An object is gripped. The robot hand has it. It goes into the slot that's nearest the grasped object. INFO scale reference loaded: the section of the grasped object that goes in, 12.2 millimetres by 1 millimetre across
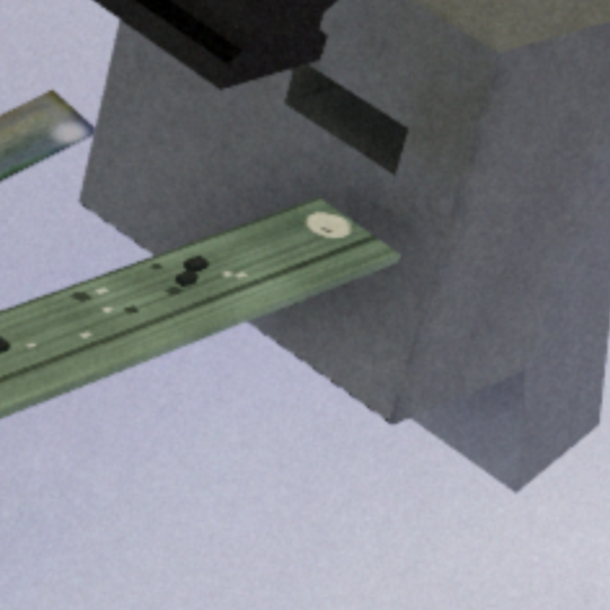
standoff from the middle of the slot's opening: 7.3 mm

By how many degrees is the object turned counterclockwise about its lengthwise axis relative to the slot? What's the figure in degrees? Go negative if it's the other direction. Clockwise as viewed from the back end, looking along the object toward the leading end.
-2

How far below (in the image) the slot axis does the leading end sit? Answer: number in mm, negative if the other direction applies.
12.1
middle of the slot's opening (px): (345, 115)

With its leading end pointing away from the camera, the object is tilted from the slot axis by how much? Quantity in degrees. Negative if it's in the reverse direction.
0

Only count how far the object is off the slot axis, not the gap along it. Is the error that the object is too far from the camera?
No

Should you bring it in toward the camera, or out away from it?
Out away from it

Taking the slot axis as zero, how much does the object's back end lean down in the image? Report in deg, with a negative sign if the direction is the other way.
1

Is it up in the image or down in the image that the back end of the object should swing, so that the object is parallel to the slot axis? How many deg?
1 degree up
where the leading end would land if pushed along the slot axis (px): (401, 214)
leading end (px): (357, 229)
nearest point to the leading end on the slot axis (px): (301, 128)
